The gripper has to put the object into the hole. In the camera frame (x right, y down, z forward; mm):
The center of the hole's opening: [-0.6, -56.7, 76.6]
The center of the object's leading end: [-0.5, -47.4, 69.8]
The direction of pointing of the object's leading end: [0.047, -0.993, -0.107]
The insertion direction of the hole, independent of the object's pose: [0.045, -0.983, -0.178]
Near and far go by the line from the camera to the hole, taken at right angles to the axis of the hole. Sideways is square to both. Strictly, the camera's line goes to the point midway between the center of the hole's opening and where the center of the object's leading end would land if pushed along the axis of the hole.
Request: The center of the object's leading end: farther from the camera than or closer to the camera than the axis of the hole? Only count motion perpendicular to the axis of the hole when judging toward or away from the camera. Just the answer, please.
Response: Closer

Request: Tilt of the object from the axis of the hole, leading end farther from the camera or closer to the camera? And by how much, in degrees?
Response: Farther, 4°

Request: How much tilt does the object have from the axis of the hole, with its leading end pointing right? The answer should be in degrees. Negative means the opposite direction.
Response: 0
